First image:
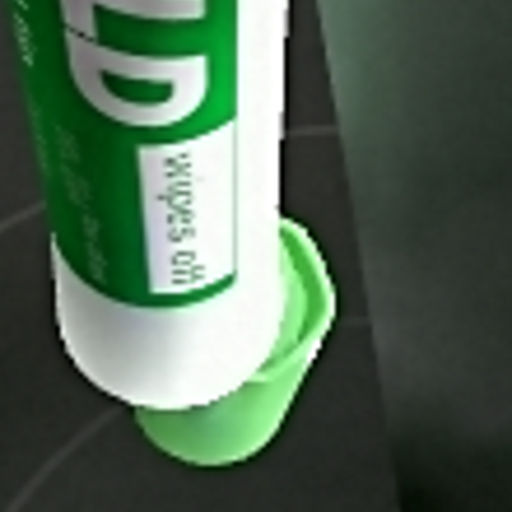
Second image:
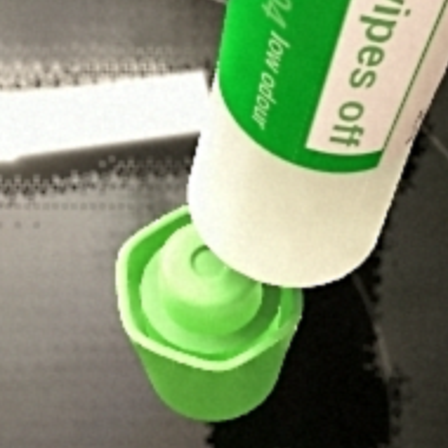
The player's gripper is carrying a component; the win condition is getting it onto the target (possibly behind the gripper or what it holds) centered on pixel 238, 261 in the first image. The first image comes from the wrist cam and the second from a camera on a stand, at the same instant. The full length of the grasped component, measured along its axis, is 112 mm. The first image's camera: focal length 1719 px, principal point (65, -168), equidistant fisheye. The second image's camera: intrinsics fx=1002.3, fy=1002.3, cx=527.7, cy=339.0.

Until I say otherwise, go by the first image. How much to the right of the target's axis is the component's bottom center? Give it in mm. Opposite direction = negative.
-5.1

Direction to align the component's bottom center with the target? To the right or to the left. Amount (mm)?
5.1 mm right

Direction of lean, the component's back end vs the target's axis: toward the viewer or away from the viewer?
toward

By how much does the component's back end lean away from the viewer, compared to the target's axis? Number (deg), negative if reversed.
-5

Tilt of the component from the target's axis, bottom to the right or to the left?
right

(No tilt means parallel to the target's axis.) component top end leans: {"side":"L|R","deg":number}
{"side":"L","deg":5}

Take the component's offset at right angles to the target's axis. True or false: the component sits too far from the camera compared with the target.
False

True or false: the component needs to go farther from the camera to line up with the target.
True
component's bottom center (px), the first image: (169, 306)
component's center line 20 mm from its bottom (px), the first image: (162, 198)
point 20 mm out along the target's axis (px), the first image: (264, 136)
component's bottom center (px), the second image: (287, 204)
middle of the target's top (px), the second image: (210, 261)
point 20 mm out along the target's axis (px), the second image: (205, 152)
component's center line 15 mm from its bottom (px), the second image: (315, 113)
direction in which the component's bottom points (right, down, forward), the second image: [-0.36, 0.42, 0.83]
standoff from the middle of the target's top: 2.9 mm
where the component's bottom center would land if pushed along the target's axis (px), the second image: (286, 218)
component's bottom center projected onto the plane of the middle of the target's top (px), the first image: (167, 322)

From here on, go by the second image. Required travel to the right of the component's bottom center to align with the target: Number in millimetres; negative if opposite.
-7.2

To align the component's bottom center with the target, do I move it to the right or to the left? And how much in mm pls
7.2 mm left
